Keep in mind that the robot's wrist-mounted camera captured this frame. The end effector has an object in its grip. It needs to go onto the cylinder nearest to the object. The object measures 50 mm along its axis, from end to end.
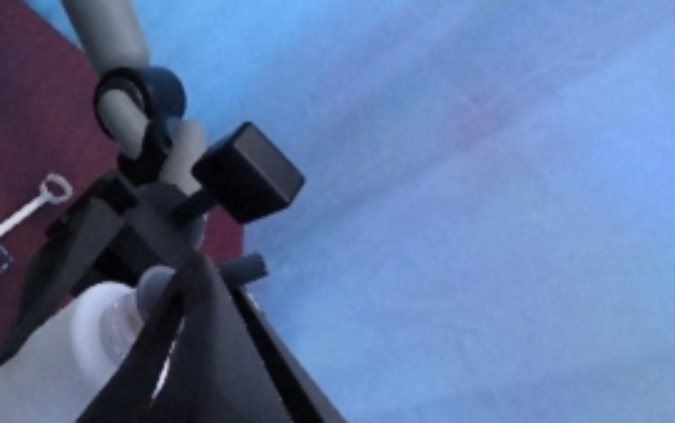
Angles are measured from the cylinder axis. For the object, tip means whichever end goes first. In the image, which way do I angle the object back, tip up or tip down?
Tip down
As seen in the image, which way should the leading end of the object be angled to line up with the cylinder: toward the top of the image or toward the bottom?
bottom
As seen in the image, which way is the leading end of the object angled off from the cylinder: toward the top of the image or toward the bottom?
top
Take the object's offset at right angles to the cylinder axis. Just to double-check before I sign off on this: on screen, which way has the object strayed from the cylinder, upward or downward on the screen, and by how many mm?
Upward, 3.4 mm
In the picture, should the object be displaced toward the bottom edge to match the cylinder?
Yes
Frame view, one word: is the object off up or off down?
up
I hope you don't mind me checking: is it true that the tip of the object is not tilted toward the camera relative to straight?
Yes
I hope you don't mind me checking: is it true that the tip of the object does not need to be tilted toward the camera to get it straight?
No
